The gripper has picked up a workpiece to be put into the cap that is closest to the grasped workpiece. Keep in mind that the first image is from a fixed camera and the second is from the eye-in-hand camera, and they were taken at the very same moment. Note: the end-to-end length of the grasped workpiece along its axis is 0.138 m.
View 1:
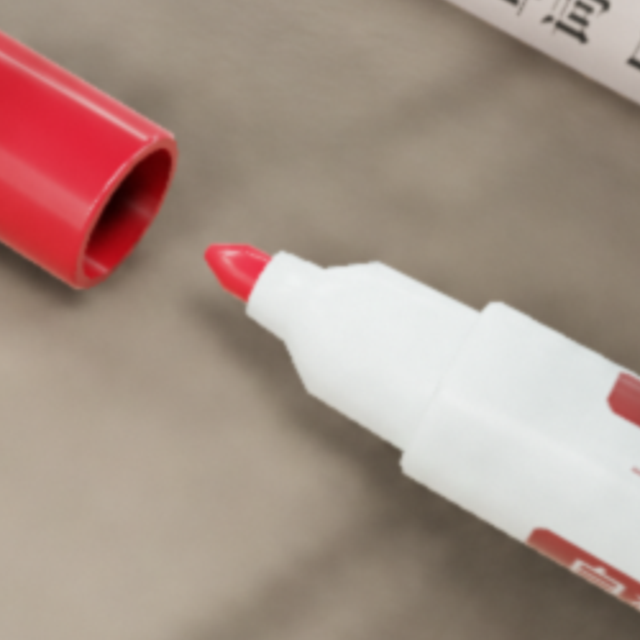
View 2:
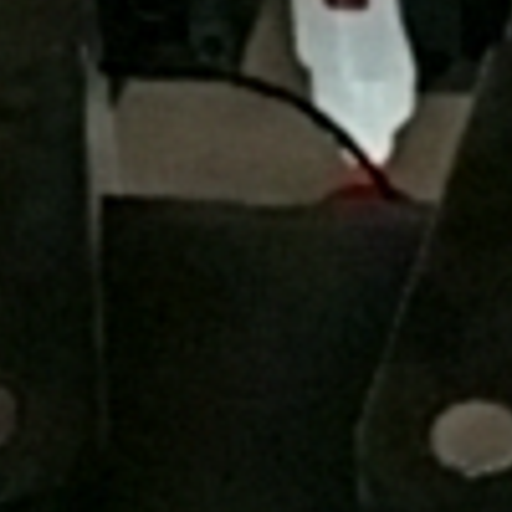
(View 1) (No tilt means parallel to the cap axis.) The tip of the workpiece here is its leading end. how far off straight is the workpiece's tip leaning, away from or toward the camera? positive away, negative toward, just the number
+3°

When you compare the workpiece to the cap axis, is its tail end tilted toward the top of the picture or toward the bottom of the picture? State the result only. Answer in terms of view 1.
up

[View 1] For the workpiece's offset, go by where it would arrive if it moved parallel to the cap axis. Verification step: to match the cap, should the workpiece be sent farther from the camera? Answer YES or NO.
YES

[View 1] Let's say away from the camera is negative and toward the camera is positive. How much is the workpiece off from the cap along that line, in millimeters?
+2.0 mm

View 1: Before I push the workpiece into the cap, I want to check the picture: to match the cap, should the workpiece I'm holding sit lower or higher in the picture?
lower
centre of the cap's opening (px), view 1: [128, 213]
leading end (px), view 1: [208, 251]
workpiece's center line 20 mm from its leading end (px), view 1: [404, 361]
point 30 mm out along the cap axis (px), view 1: [408, 386]
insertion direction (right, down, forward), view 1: [-0.84, -0.51, 0.17]
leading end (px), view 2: [367, 179]
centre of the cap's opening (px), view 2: [366, 217]
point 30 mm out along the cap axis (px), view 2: [356, 48]
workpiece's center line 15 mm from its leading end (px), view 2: [363, 98]
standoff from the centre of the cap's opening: 8.8 mm
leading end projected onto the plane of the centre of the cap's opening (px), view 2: [370, 226]
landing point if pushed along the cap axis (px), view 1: [127, 201]

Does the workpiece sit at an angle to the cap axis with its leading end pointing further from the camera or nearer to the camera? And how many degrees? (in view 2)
4 degrees further
